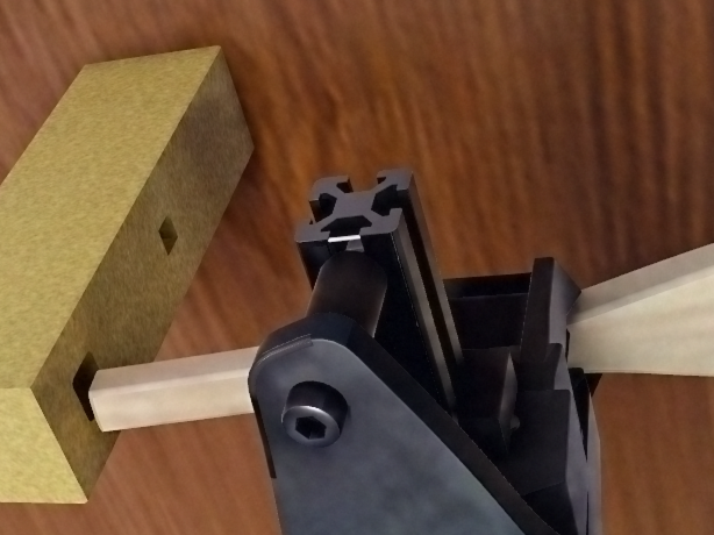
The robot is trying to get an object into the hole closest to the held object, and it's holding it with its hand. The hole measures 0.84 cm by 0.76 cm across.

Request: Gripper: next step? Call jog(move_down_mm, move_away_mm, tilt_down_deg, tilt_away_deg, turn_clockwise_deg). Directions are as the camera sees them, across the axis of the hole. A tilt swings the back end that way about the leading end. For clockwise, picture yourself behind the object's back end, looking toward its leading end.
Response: jog(-2.2, -0.4, 6, -7, -7)
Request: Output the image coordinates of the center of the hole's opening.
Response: (90, 386)
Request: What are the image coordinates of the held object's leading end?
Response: (96, 401)
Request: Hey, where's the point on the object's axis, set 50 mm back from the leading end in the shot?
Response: (432, 358)
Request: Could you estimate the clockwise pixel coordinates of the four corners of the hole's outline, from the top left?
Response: (89, 348), (108, 389), (91, 424), (70, 383)
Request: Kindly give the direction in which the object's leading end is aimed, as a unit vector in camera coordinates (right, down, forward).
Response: [-0.94, 0.14, 0.30]
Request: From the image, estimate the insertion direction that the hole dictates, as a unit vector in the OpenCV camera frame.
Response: [-0.91, 0.05, 0.42]
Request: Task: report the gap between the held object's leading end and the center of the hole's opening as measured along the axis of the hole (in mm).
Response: 1 mm
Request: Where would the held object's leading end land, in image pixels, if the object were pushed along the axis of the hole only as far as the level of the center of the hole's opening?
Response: (91, 401)
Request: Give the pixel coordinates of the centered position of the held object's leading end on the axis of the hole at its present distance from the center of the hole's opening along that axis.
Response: (94, 386)
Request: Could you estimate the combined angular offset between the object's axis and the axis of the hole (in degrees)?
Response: 9°
